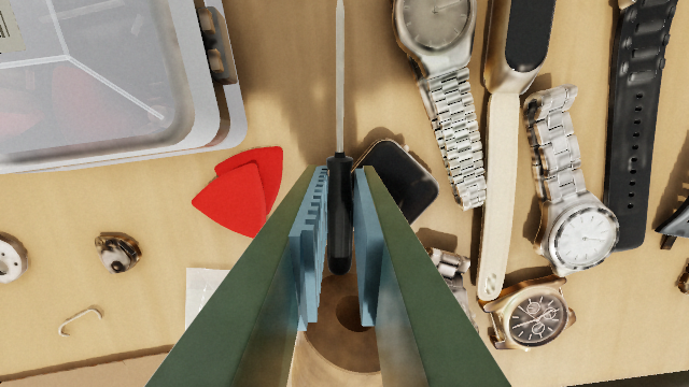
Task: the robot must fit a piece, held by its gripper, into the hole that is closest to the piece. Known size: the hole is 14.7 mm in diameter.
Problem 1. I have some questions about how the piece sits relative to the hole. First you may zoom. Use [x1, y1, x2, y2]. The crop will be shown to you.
[250, 177, 460, 387]
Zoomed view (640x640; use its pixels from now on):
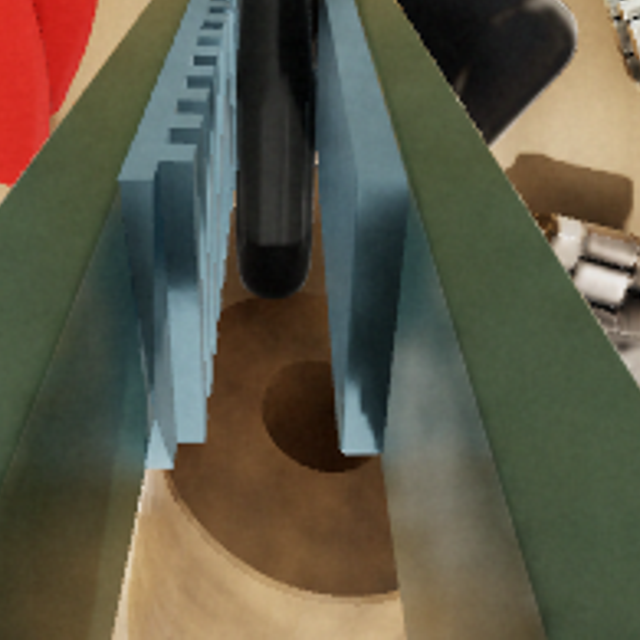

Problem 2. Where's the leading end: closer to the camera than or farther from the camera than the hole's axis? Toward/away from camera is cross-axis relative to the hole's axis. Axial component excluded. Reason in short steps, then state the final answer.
Leading end at (273, 280), hole at (322, 411)
Gap along the axis ≈ 3.2 mm
Pushed straight in, it lands at (269, 298)
Its miss has a component of 92.7 px farther from the camera
Scale that way ≈ 6.03 px/mm
Offset = 92.7 / 6.03 = 15.4 mm
=> farther

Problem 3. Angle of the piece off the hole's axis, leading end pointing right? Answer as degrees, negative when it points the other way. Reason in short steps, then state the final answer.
Leading end at (273, 280)
30 mm back along its center line: (273, 85)
If it were straight, that would be at (315, 88)
The difference has a component of 40.8 px left
At about 8.2 px/mm, that's 40.8 / 8.2 = 5.0 mm
Its back end leans asin(5.0 / 30) = 10° that way, so its leading end points right
=> 10

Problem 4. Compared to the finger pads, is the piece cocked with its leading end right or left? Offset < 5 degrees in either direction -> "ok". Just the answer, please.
ok

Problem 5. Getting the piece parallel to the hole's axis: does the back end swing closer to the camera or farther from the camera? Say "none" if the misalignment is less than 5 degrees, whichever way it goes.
none
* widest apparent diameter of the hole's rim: 130 px
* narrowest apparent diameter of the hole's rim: 105 px
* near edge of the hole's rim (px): (312, 469)
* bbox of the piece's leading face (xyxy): [239, 258, 307, 305]
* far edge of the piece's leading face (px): (280, 258)
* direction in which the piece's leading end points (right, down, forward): [-0.01, 0.92, 0.39]
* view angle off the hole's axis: 41 degrees
